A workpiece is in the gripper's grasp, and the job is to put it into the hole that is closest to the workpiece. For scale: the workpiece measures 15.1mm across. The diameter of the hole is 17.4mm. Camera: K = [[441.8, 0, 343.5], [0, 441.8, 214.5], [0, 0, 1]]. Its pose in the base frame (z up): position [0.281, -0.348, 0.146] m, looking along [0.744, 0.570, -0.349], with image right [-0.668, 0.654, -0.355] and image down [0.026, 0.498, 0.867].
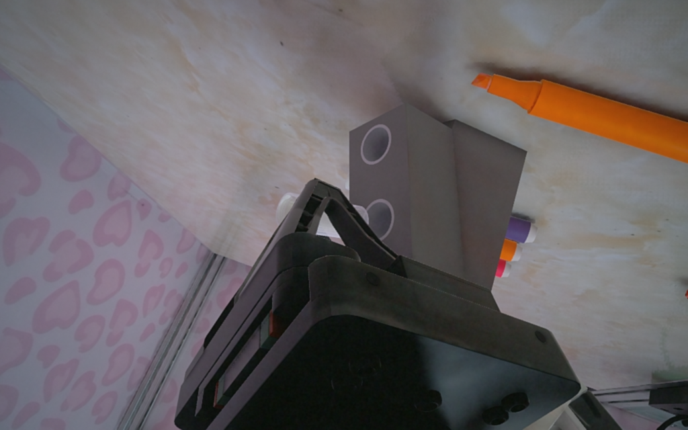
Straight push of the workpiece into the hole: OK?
Not yet. Tilt the workpiece's rear end 5° up in the image and 2° closer to the camera, pivoting on its leading end. Shift the workpiece 3.6 mm up in the image and 2.4 mm farther from the camera. Then slide it straight in.
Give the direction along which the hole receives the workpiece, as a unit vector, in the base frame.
[0.00, 0.95, -0.31]
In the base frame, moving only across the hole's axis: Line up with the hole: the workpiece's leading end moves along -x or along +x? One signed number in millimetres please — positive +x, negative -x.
1.6
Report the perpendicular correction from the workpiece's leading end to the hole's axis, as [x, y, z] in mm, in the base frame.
[1.6, -1.2, -3.8]
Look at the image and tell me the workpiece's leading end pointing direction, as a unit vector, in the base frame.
[-0.06, 0.93, -0.38]
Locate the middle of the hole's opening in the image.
[377, 220]
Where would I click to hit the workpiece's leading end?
[357, 223]
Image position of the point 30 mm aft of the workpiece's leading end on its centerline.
[299, 213]
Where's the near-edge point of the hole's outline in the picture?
[390, 224]
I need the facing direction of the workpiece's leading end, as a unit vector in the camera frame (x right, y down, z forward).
[0.78, 0.13, 0.62]
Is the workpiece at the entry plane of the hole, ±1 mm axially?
No
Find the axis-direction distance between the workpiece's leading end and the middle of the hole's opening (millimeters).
13.8 mm
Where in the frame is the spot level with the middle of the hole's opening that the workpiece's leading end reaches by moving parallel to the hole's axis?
[378, 229]
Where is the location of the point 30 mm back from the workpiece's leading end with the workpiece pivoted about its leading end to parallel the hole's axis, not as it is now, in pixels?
[302, 208]
